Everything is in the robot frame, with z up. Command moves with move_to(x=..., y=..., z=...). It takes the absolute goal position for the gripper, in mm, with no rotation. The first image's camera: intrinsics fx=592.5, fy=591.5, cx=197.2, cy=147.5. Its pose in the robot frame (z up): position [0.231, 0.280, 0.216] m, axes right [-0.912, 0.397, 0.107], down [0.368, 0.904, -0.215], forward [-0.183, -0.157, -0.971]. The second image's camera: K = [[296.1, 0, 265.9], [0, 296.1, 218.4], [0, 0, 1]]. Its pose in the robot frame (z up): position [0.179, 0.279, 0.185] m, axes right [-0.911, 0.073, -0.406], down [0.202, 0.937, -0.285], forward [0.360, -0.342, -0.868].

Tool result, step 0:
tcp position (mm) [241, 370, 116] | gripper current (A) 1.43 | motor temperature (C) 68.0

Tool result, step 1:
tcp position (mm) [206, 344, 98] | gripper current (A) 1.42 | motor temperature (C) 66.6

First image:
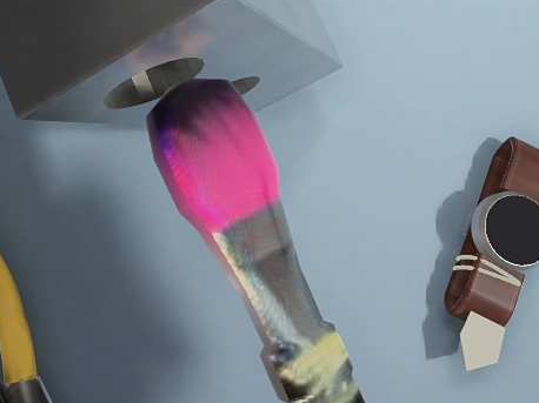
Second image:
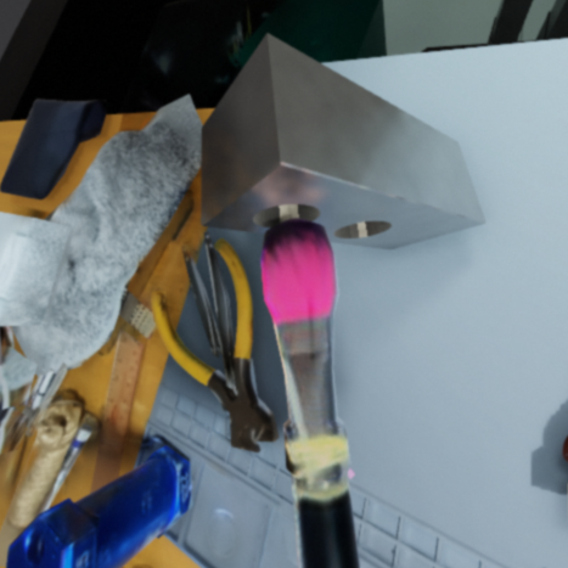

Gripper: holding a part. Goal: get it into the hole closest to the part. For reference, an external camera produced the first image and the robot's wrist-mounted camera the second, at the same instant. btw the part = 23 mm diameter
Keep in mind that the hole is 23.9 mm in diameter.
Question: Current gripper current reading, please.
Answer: 1.42 A

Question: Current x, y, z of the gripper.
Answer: [206, 344, 98]

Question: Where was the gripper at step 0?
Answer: [241, 370, 116]
